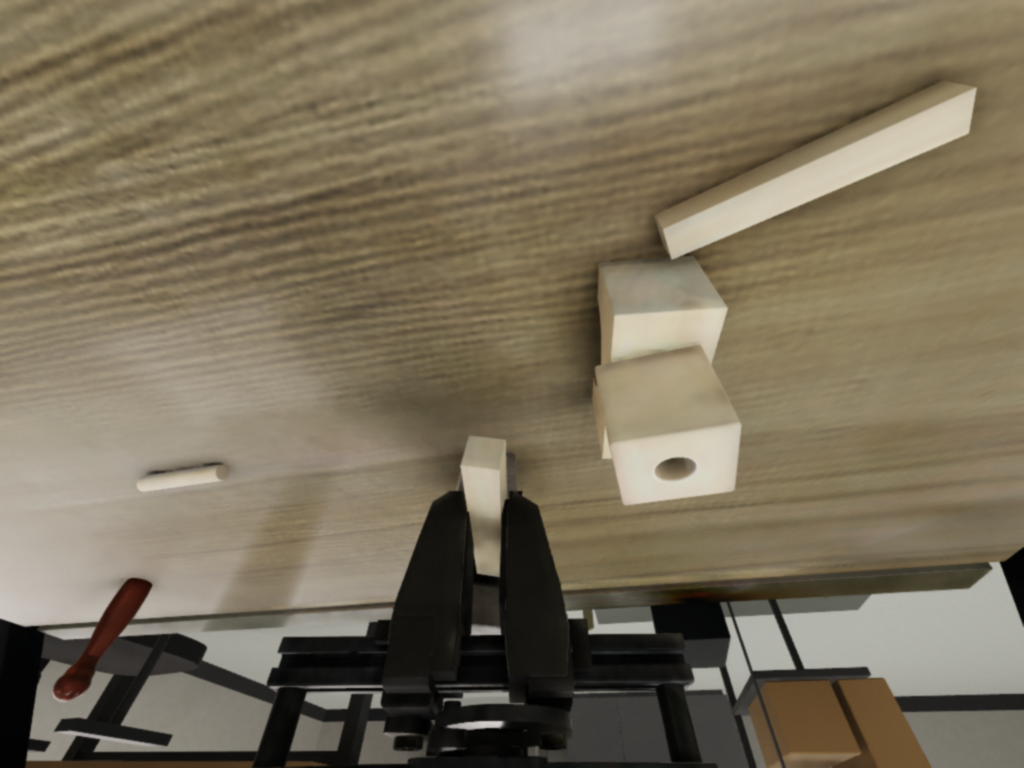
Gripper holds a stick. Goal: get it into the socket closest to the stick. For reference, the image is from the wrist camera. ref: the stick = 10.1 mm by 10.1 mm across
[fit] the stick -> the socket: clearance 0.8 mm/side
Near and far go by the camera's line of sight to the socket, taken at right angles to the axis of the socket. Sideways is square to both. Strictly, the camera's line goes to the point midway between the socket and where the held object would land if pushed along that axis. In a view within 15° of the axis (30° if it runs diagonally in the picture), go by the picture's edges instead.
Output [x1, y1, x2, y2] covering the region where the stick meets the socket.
[430, 500, 540, 610]
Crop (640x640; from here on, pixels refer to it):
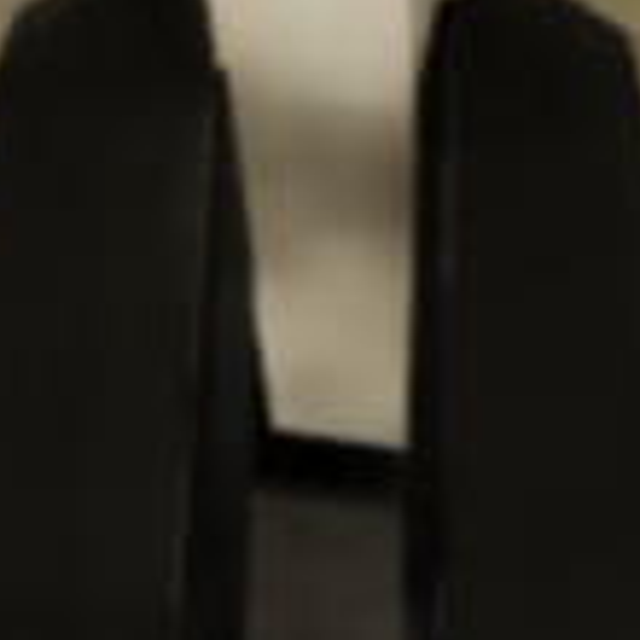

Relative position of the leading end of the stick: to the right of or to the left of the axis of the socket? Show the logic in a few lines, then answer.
Leading end at [364, 362], socket at [310, 390]
Gap along the axis ≈ 3.8 mm
Pushed straight in, it lands at [352, 387]
Its miss has a component of 36.6 px to the right
Scale that way ≈ 15.51 px/mm
Offset = 36.6 / 15.51 = 2.4 mm
Answer: right

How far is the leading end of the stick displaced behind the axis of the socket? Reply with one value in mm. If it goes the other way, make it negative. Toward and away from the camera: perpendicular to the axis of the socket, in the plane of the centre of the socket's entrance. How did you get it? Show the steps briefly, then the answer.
Leading end at [364, 362], socket at [310, 390]
Gap along the axis ≈ 3.8 mm
Pushed straight in, it lands at [352, 387]
Its miss has a component of 21.9 px away from the viewer
Scale that way ≈ 15.08 px/mm
Offset = 21.9 / 15.08 = 1.5 mm
Answer: 1.5

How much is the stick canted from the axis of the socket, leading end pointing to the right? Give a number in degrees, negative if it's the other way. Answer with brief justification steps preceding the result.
Leading end at [364, 362]
30 mm back along its center line: [346, 139]
If it were straight, that would be at [472, 132]
The difference has a component of 111.7 px to the left
At about 18.07 px/mm, that's 111.7 / 18.07 = 6.2 mm
Its back end leans asin(6.2 / 30) = 12° that way, so its leading end points to the right
Answer: 12

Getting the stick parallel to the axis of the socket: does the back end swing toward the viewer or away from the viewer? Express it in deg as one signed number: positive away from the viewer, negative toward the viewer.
7

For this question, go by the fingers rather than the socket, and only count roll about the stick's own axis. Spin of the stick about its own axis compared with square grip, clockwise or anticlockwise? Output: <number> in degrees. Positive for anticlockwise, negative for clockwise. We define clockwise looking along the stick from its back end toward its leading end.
-9

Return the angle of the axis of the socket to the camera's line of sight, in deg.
25

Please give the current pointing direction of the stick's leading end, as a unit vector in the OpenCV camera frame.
[0.00, 0.71, 0.70]

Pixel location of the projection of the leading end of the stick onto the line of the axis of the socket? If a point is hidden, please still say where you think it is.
[322, 365]

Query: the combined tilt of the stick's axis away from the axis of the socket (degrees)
14
